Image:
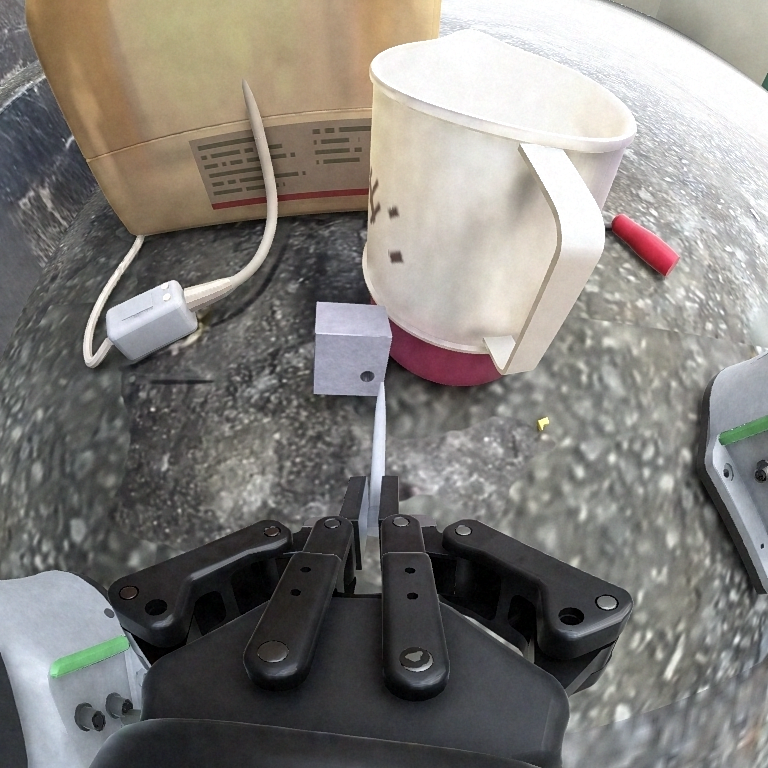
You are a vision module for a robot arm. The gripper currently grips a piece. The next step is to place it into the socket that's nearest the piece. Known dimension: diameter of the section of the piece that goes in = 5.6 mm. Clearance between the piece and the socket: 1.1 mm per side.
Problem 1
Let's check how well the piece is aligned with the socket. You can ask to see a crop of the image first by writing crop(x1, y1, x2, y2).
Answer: crop(320, 330, 420, 430)
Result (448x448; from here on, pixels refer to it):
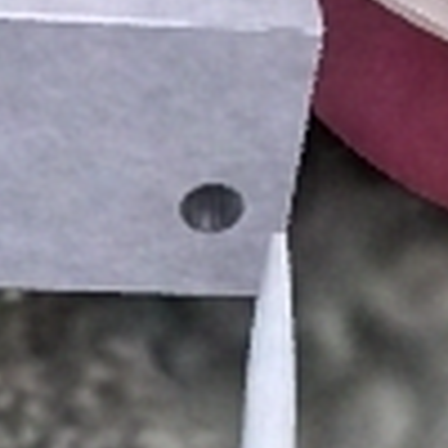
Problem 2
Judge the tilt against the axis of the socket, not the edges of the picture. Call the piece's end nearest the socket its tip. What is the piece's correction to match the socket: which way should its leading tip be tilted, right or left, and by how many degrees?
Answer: Left, 8 degrees
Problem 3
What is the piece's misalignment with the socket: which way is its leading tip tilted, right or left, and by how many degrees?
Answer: Right, 8 degrees
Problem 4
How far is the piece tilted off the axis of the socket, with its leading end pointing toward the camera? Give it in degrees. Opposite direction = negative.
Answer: +2
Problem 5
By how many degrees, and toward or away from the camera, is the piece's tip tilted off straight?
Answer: 2 degrees, toward the camera.
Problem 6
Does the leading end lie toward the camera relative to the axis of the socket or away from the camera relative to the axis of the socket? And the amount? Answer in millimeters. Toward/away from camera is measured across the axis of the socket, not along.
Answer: Toward, 1.8 mm
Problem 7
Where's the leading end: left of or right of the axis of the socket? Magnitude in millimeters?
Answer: Right, 7.5 mm
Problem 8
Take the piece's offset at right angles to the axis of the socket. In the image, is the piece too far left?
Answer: No
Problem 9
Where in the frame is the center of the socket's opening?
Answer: (212, 208)
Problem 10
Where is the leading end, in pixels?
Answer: (276, 239)
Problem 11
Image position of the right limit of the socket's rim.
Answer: (242, 203)
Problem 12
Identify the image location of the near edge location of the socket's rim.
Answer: (208, 184)
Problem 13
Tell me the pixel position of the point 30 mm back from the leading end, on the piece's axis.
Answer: (268, 425)
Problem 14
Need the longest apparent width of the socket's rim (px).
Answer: 62 px
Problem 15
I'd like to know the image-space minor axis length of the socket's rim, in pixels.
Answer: 47 px
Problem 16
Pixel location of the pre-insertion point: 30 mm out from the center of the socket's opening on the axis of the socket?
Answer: (233, 373)
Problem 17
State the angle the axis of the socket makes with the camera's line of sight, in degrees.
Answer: 40°
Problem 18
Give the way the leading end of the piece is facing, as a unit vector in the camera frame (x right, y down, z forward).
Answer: [0.03, -0.69, 0.72]
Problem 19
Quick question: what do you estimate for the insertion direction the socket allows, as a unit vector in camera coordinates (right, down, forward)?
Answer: [-0.11, -0.65, 0.75]
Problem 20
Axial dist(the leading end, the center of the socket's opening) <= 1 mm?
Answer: No
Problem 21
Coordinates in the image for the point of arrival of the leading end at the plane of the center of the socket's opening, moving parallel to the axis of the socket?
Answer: (268, 188)
